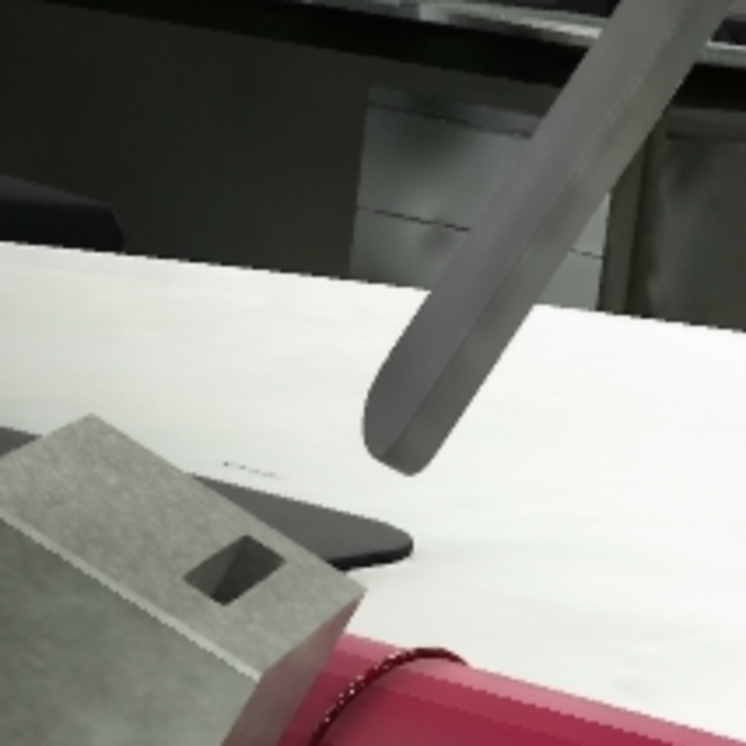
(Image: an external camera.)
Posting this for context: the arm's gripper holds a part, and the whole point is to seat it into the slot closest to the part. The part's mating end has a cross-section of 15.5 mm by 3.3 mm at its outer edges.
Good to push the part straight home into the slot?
Not yet. Swing the part's back end 2.3° left, pivoting on its leading end. Turn it 24.3° clockwise, as seen from its back end. Shift the part 5 mm left and 3 mm away from the camera. Then slide it straight in.
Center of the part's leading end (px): x=381, y=450
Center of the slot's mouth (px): x=235, y=569
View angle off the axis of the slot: 69.7°
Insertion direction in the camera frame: [-0.53, 0.81, 0.26]
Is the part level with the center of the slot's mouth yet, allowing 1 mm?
No
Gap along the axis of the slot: 15 mm
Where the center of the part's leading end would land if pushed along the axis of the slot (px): x=285, y=612
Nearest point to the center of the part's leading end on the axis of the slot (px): x=330, y=407
